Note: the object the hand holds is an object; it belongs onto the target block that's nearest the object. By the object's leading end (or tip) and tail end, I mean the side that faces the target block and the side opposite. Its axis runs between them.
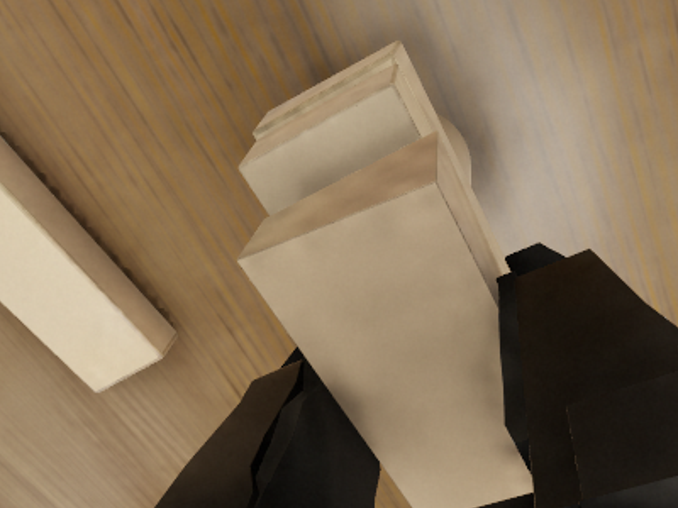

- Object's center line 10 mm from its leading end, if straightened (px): (435, 377)
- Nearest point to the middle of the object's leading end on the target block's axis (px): (391, 323)
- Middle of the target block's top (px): (399, 278)
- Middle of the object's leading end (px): (437, 340)
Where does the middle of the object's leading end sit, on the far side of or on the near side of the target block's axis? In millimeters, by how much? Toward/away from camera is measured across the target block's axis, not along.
2 mm to the far side
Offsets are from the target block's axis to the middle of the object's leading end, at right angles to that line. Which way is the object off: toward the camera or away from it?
Away from the camera, 2 mm.
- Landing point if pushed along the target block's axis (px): (440, 294)
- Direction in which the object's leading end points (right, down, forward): [0.11, -0.58, 0.81]
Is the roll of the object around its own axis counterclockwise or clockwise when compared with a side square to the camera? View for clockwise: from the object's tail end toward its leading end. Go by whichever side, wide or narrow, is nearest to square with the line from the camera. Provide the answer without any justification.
Counterclockwise
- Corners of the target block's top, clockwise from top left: (233, 167), (392, 75), (541, 374), (404, 422)
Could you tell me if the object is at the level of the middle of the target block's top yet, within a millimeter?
No
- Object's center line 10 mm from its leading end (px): (435, 376)
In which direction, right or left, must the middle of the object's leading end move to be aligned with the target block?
Left
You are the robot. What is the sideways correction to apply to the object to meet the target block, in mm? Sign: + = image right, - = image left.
-8 mm
